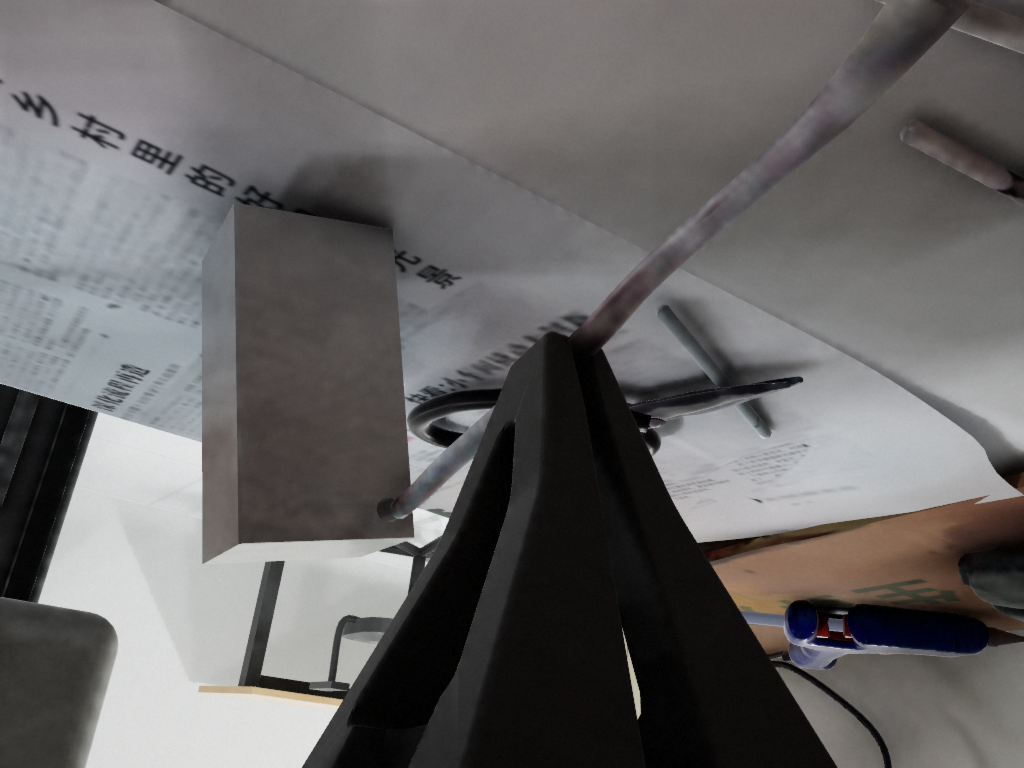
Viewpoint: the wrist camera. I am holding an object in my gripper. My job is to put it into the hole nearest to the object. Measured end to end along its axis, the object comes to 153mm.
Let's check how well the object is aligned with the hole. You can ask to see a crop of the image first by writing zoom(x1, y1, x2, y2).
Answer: zoom(350, 460, 450, 560)
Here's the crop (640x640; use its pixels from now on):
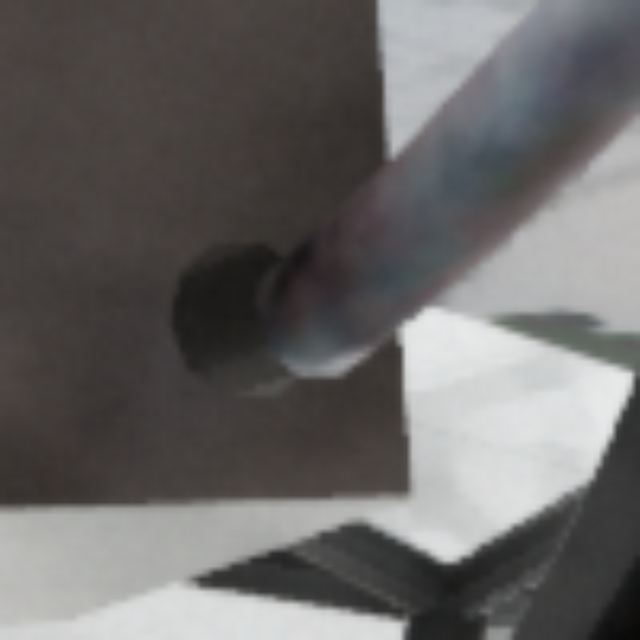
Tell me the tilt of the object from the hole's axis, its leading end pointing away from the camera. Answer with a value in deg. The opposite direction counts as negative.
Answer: 0.2
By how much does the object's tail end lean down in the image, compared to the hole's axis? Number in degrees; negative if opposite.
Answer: -9.2
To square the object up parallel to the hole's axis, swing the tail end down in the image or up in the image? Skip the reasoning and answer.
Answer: down
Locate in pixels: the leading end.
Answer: (313, 317)
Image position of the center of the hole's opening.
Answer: (246, 319)
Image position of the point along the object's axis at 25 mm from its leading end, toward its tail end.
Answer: (571, 73)
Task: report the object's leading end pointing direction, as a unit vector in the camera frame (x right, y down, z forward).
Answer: [-0.44, 0.43, 0.79]
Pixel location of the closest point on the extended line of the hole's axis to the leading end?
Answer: (311, 290)
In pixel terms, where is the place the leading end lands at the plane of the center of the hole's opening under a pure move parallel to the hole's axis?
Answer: (247, 345)
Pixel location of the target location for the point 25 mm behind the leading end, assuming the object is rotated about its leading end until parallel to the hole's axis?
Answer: (625, 182)
